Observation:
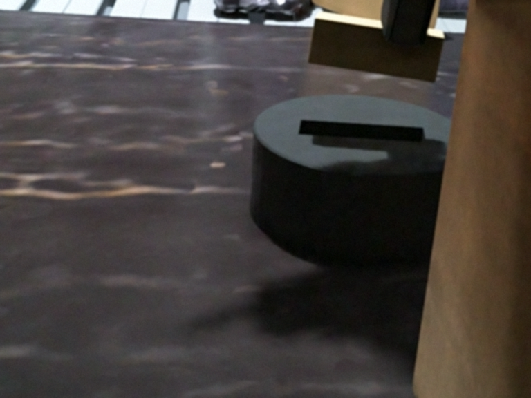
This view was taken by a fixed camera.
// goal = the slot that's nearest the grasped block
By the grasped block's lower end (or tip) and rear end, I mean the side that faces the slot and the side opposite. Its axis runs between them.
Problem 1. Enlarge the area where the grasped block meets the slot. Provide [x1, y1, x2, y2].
[240, 0, 490, 250]
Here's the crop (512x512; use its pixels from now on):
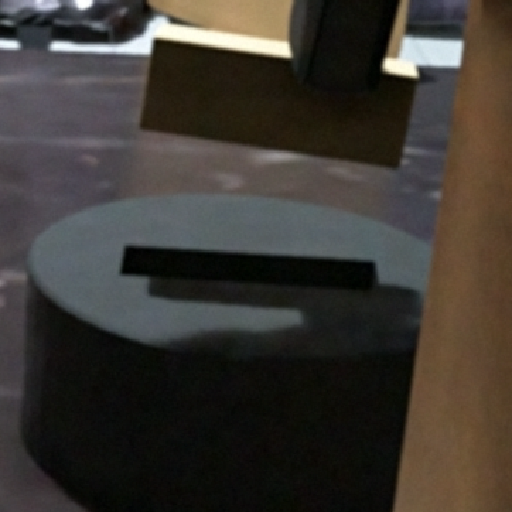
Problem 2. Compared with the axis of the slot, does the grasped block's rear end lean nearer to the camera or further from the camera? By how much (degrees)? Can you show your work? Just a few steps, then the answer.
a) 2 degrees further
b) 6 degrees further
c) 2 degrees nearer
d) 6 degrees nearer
If it were straight, the grasped block would be seen about 72° from end-on
It's seen about 78° from end-on
Its rear end leans 78 - 72 = 6° further from the camera, so its lower end points nearer to the camera
So: b
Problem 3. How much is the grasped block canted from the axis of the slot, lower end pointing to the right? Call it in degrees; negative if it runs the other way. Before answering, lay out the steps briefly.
Lower end at (269, 141)
10 mm back along its center line: (280, 79)
If it were straight, that would be at (276, 80)
The difference has a component of 4.6 px to the right
At about 6.41 px/mm, that's 4.6 / 6.41 = 0.7 mm
Its rear end leans asin(0.7 / 10) = 4° that way, so its lower end points to the left
So: -4
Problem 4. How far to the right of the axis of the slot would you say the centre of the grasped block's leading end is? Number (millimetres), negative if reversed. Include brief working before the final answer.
Lower end at (269, 141), slot at (249, 267)
Gap along the axis ≈ 23.1 mm
Pushed straight in, it lands at (255, 276)
Its miss has a component of 6.5 px to the right
Scale that way ≈ 6.1 px/mm
Offset = 6.5 / 6.1 = 1.1 mm
So: 1.1
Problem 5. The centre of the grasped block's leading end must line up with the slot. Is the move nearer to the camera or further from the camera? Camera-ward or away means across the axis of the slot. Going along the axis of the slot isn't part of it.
Further
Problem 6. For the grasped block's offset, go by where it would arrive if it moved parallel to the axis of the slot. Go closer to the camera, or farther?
Farther.
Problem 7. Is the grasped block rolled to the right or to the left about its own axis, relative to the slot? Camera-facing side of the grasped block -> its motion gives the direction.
Left
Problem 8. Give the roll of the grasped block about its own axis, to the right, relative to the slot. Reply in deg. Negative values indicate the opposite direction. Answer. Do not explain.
-3
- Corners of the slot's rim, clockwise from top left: (119, 244), (375, 260), (384, 292), (118, 275)
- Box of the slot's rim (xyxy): [118, 244, 384, 292]
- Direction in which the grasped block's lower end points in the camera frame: [-0.14, 0.93, 0.34]
